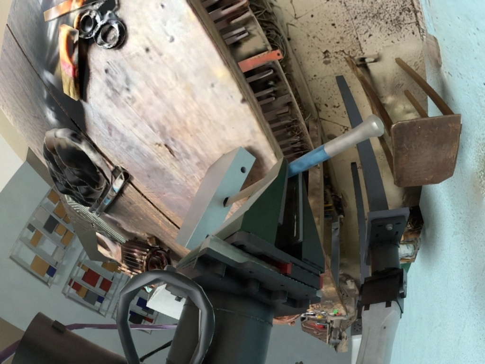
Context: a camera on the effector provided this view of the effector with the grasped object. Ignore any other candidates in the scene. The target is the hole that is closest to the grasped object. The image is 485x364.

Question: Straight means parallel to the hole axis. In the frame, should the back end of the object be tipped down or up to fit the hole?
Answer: down

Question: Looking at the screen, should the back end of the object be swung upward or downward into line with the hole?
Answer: downward
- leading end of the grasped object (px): (226, 202)
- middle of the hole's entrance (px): (226, 201)
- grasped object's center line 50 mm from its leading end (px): (248, 191)
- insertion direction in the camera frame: [-0.52, 0.13, 0.84]
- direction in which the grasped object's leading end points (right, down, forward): [-0.50, 0.30, 0.81]

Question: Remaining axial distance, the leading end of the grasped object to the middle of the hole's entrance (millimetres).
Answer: Can't tell exactly at this size: roughly 0 to 25 mm. A closer look would help.
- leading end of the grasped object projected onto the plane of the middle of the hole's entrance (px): (225, 202)
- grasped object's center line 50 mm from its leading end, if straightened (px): (250, 200)
